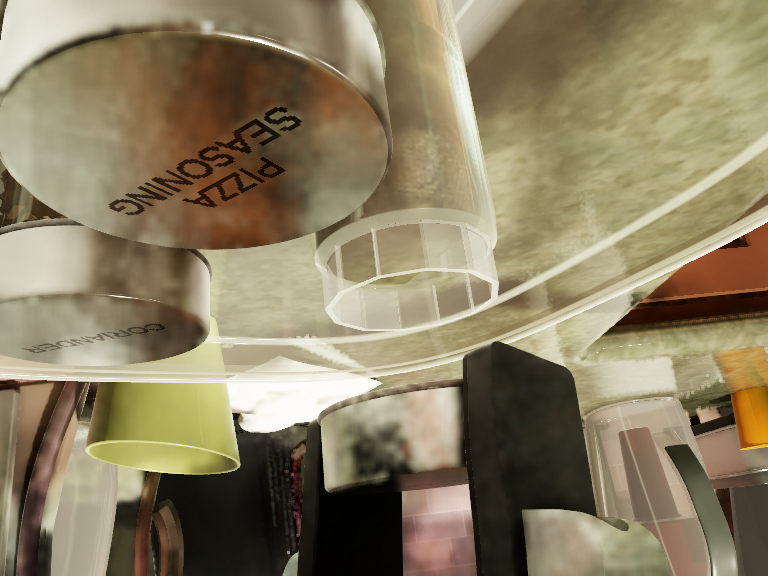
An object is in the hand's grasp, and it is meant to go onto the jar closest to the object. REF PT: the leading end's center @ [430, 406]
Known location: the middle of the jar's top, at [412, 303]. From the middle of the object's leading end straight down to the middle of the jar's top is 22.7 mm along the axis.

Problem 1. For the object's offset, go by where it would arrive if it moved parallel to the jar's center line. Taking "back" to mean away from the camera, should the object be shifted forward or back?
back

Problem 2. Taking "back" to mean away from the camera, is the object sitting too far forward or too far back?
too far forward

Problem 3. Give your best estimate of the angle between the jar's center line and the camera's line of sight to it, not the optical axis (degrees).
70 degrees

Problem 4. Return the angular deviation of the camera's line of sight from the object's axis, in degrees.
79 degrees

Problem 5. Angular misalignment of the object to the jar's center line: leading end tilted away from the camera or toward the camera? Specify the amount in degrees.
Away, 1 degree

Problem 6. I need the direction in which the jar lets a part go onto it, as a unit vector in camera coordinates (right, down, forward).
[-0.11, -0.92, 0.37]

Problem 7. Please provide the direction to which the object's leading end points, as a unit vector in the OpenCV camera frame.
[-0.10, -0.92, 0.38]

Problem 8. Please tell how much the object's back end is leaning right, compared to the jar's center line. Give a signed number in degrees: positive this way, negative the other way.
-1

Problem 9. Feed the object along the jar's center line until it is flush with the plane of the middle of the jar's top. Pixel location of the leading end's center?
[414, 300]
